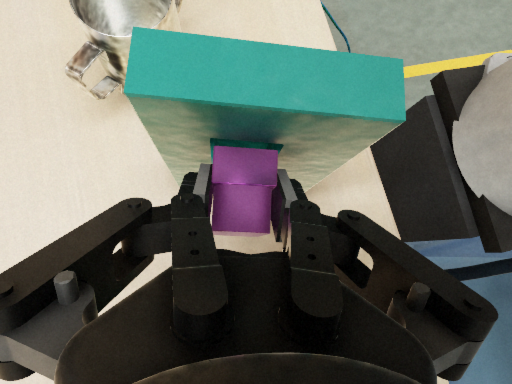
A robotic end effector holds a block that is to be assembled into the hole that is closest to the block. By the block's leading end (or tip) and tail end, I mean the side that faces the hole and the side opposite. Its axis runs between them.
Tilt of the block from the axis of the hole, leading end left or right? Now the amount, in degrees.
Left, 1°
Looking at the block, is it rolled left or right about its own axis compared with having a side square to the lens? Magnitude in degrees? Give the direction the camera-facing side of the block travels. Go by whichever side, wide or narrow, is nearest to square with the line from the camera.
Right, 3°
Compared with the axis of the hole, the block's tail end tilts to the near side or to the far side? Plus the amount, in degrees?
Far side, 1°
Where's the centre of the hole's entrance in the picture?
[242, 161]
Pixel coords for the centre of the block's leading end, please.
[241, 164]
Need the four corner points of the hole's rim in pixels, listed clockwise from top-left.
[209, 137], [284, 144], [264, 177], [212, 173]
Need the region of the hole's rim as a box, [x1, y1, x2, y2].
[209, 137, 284, 177]
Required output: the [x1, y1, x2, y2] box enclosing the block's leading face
[213, 145, 278, 177]
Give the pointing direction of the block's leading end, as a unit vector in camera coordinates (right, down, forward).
[0.04, -0.98, 0.17]
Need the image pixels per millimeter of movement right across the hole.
1.7
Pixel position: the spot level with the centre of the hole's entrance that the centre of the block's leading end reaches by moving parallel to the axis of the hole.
[241, 159]
